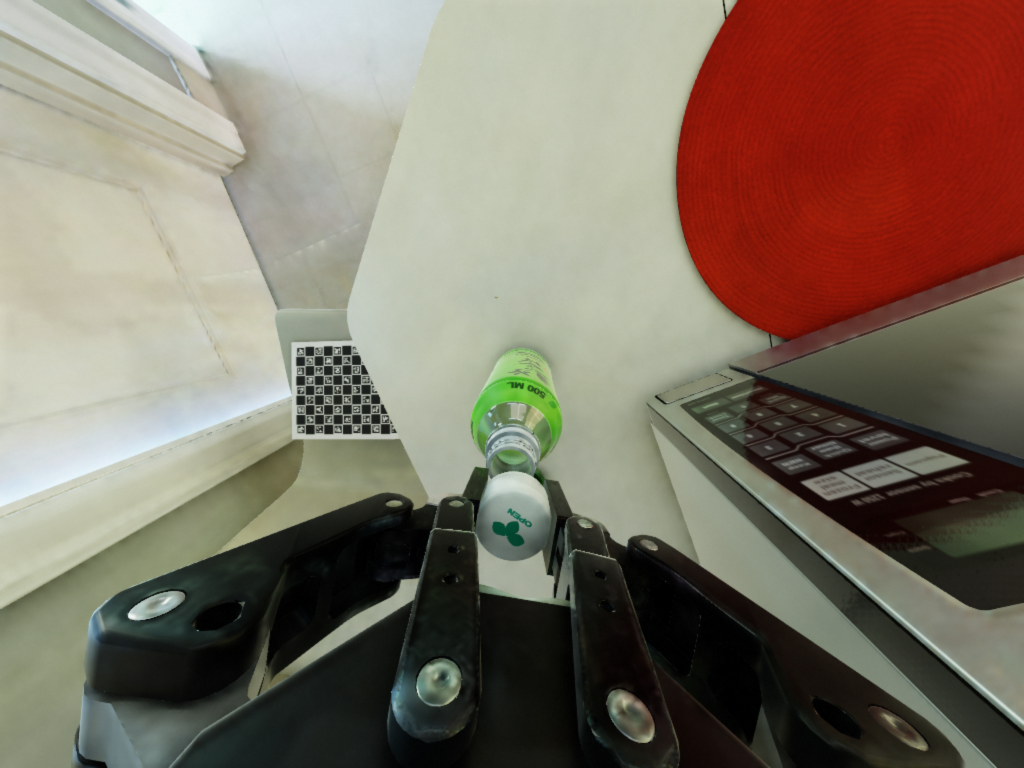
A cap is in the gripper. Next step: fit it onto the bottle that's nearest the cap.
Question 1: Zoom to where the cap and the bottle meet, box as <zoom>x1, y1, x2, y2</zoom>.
<zoom>430, 390, 600, 560</zoom>
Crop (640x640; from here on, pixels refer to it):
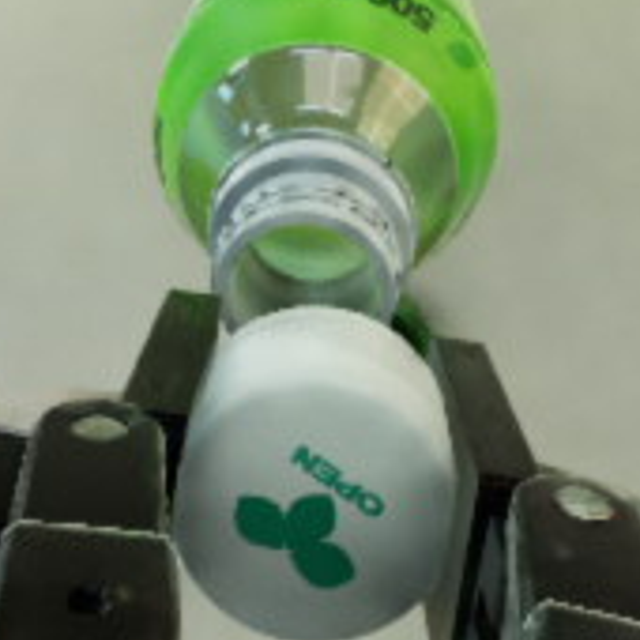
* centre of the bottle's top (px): (304,294)
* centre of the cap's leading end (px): (316,426)
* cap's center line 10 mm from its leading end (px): (314,474)
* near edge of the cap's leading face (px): (329,302)
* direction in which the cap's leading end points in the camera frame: [0.02, -0.12, 0.99]
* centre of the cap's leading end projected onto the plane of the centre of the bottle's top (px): (327,300)

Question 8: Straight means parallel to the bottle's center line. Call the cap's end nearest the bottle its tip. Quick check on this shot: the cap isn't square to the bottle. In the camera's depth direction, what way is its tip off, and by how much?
Away from the camera, 9°

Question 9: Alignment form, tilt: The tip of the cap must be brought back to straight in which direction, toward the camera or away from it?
The tip must be brought back 9° toward the camera.
